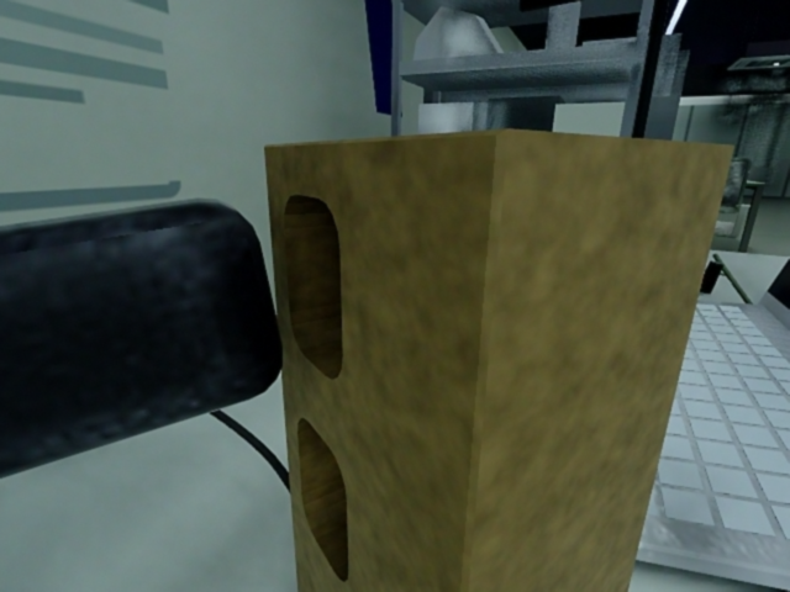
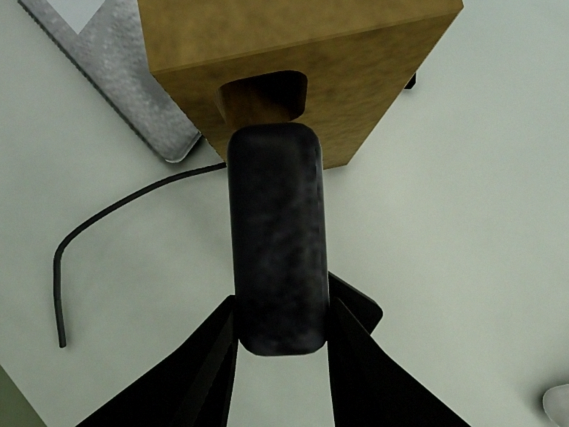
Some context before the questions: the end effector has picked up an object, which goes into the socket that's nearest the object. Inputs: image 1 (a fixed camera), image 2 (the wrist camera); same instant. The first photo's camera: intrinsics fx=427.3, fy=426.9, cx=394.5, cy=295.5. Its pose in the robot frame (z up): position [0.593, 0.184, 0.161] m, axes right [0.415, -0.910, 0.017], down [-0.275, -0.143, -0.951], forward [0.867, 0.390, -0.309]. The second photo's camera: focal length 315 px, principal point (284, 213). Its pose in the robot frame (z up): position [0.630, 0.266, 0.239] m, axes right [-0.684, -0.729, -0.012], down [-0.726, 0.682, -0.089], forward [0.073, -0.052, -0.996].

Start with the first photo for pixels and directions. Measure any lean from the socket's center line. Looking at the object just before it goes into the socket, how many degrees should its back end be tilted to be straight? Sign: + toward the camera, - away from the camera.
+10°
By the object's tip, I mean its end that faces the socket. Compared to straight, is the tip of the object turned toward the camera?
Yes
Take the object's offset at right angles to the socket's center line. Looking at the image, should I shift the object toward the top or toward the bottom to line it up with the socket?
Shift it toward the bottom of the image.
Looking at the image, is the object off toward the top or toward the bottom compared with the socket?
It's off toward the top of the image.
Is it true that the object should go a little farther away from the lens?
Yes
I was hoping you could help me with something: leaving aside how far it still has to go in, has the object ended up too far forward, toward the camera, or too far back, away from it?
forward
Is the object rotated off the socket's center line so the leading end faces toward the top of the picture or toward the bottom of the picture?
up
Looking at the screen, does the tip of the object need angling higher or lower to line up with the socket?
Lower
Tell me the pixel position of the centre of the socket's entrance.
(310, 286)
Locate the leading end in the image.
(267, 288)
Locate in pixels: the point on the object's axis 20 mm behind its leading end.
(162, 312)
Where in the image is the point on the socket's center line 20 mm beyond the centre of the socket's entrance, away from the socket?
(218, 300)
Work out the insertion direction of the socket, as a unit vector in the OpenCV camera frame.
[0.83, -0.16, 0.53]
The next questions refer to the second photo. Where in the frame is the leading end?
(274, 131)
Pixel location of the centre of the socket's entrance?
(263, 105)
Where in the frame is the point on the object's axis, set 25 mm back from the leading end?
(277, 204)
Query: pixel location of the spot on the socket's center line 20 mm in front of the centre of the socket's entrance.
(274, 160)
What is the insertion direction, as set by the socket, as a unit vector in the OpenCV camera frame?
[-0.20, -0.98, 0.09]
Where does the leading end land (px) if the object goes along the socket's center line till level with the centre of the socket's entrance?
(268, 102)
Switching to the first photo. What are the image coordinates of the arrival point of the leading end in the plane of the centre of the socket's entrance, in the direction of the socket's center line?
(313, 281)
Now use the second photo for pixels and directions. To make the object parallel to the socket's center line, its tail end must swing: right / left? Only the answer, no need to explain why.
right
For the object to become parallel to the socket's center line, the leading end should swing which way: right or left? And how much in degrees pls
9° left
